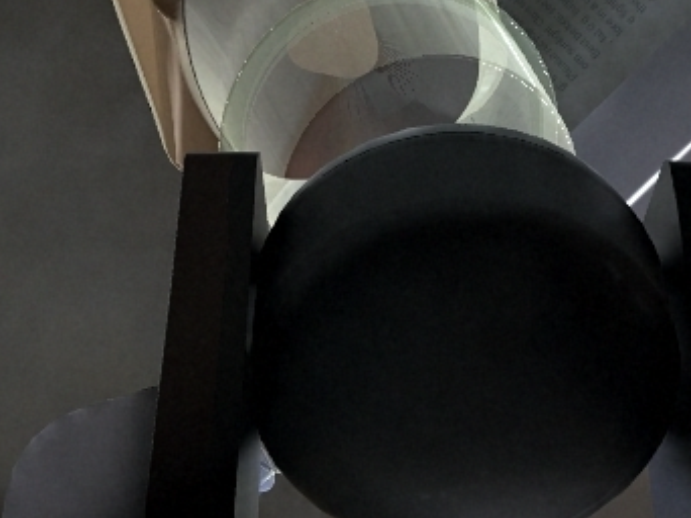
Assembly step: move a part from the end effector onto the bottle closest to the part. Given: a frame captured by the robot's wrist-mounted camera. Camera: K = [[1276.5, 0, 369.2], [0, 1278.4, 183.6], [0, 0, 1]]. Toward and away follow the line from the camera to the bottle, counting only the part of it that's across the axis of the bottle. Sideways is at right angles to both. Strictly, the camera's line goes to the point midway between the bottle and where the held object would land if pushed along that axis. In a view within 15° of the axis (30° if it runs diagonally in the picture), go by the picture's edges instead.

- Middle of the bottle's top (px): [433, 204]
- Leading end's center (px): [453, 301]
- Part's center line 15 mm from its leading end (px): [463, 393]
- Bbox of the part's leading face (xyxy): [253, 120, 654, 459]
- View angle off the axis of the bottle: 27°
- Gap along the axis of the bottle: 5 mm
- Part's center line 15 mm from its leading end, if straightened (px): [494, 380]
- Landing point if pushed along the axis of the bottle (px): [441, 278]

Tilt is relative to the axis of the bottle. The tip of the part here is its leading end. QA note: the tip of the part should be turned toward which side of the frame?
Left

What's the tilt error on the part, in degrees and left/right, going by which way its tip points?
11° right

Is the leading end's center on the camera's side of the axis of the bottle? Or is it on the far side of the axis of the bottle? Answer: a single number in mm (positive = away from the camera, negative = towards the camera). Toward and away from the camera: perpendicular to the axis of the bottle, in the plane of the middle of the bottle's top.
+8

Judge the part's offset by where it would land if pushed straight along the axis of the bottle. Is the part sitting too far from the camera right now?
Yes
